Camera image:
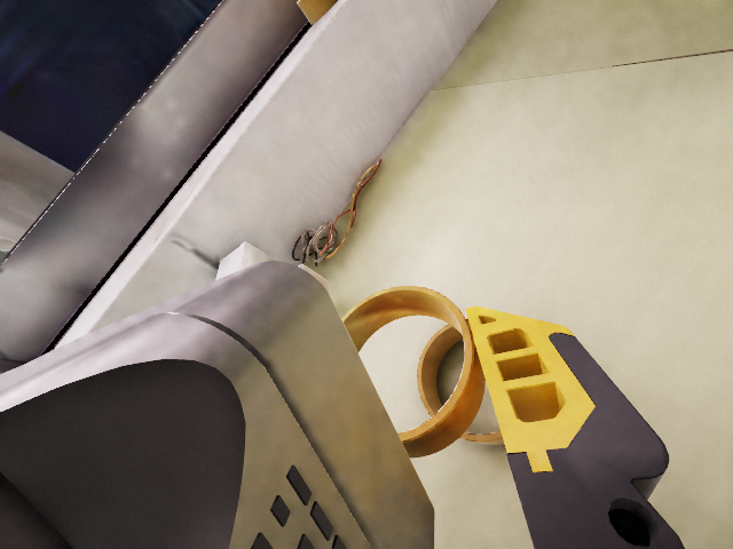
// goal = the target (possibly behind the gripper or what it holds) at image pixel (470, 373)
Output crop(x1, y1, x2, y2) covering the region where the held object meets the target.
crop(320, 259, 610, 549)
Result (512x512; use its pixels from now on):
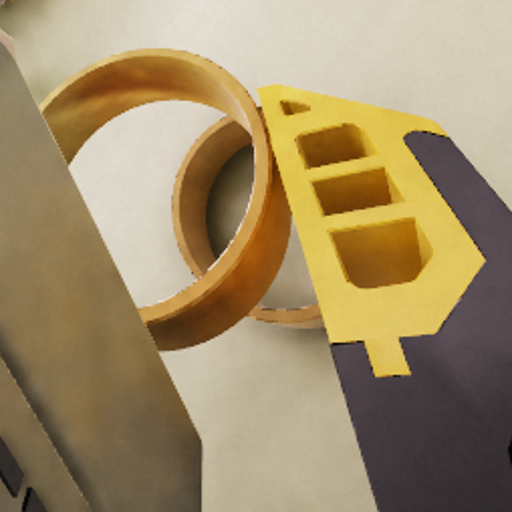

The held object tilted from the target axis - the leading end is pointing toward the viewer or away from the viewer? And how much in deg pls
away, 1°

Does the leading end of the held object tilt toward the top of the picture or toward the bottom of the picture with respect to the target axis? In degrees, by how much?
down, 11°

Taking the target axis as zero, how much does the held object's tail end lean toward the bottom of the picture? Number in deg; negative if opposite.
-11

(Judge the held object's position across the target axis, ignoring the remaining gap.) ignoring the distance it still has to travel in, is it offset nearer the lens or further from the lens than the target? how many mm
further from the lens, 9.3 mm

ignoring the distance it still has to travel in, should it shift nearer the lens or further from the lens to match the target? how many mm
nearer the lens, 9.3 mm
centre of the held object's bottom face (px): [155, 202]
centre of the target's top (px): [265, 203]
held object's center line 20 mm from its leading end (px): [125, 170]
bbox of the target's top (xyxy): [171, 103, 385, 323]
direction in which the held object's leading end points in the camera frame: [0.45, 0.60, 0.66]
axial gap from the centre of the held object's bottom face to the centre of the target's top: 0.0429 m
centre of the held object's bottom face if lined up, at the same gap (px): [211, 165]
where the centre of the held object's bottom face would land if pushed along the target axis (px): [218, 232]
